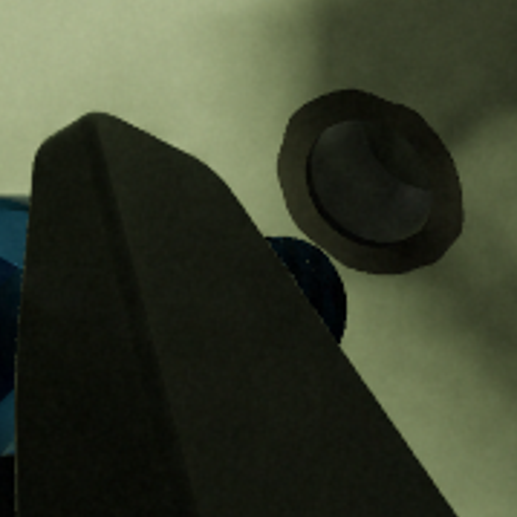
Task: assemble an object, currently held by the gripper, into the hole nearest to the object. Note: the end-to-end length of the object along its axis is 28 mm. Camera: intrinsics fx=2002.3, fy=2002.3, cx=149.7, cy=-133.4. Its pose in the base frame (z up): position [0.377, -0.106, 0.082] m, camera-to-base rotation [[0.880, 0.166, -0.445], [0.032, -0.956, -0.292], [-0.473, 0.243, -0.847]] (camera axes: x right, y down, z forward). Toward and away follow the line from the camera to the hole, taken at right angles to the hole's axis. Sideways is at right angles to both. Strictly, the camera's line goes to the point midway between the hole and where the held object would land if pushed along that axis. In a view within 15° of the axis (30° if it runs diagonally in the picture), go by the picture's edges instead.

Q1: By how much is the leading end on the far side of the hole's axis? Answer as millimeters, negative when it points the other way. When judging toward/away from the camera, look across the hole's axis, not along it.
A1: 4

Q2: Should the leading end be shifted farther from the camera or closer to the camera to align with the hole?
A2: closer

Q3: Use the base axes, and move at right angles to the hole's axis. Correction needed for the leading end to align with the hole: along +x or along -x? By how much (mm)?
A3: 1 mm +x

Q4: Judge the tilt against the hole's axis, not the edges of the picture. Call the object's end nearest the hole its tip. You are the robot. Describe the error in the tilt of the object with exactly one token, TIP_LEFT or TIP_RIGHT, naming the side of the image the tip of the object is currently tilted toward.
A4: TIP_RIGHT

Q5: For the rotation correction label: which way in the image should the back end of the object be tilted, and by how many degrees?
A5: Right, 21°

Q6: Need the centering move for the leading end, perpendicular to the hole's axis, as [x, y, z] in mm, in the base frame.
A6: [1.0, 4.7, 0.0]

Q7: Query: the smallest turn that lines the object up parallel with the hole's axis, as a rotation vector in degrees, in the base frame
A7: [20, 12, 0]

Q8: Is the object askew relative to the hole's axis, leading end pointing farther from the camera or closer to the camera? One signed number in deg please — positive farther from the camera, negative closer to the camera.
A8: 10

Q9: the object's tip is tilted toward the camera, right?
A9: no

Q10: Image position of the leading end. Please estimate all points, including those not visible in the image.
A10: [292, 304]

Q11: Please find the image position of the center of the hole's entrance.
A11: [367, 184]

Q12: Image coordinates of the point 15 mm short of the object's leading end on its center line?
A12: [144, 313]

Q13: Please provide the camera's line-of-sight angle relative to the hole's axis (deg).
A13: 32

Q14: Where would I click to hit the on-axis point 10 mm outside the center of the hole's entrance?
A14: [304, 246]

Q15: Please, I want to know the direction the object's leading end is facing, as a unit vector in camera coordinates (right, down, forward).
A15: [0.61, 0.14, 0.78]

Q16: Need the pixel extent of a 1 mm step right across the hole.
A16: 15.7

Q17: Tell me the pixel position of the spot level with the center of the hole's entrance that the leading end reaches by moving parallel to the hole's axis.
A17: [348, 246]

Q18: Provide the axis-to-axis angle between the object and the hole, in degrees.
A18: 23
